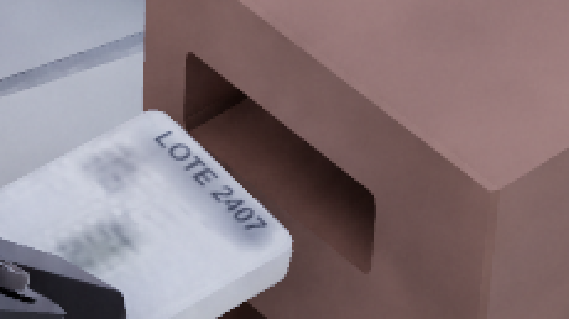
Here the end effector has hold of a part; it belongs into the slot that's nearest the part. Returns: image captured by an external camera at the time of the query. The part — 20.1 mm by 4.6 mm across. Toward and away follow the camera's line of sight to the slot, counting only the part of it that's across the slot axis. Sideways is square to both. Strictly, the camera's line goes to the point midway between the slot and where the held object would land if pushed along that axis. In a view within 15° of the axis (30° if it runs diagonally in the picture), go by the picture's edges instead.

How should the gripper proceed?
Roll the part 8 deg anticlockwise, as seen from its back end. Then guide it straight in.
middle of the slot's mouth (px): (277, 161)
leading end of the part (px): (226, 187)
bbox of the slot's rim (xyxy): [183, 47, 376, 278]
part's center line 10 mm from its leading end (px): (142, 234)
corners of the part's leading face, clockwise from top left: (158, 101), (302, 241), (294, 275), (151, 135)
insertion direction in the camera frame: [0.76, -0.40, 0.51]
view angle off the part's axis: 58 deg
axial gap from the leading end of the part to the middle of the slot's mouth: 6 mm
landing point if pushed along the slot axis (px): (274, 159)
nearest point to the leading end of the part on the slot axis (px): (229, 189)
